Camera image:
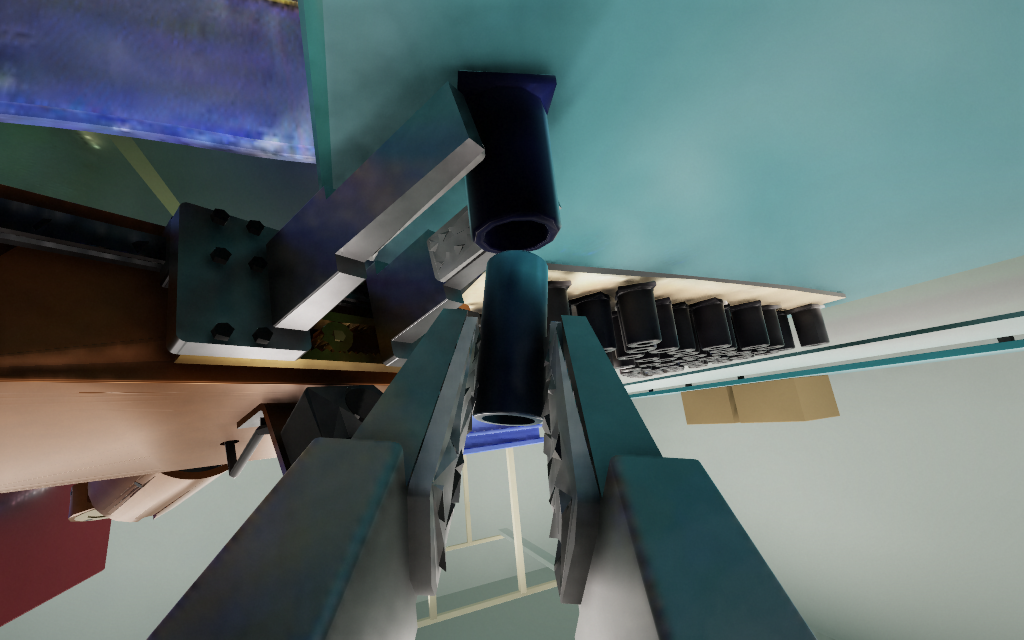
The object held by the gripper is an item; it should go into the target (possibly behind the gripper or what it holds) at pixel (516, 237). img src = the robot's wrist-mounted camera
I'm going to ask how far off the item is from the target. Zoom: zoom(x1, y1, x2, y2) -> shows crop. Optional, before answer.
zoom(390, 140, 700, 450)
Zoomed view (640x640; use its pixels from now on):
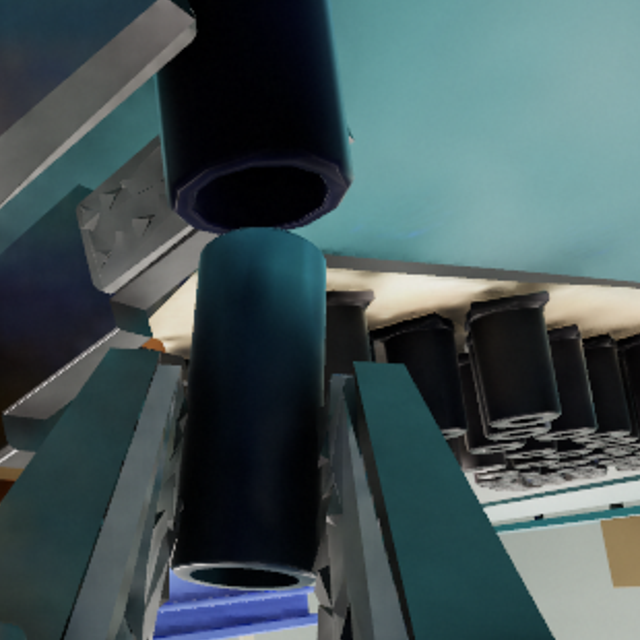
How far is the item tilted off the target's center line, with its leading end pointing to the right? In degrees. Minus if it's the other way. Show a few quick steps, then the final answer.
Leading end at (262, 260)
30 mm back along its center line: (244, 566)
If it were straight, that would be at (297, 570)
The difference has a component of 49.5 px to the left
At about 11.5 px/mm, that's 49.5 / 11.5 = 4.3 mm
Its tail end leans asin(4.3 / 30) = 8° that way, so its leading end points to the right
Answer: +8
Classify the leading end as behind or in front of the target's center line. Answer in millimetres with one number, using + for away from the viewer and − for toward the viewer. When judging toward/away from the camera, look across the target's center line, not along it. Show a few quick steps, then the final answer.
Leading end at (262, 260), target at (260, 200)
Gap along the axis ≈ 7.0 mm
Pushed straight in, it lands at (255, 196)
Its miss has a component of 4.8 px toward the viewer
Scale that way ≈ 4.41 px/mm
Offset = 4.8 / 4.41 = 1.1 mm
Answer: -1.1
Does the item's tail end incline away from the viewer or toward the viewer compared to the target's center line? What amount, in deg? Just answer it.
toward, 11 deg
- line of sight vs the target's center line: 64 deg
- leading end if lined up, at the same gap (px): (268, 264)
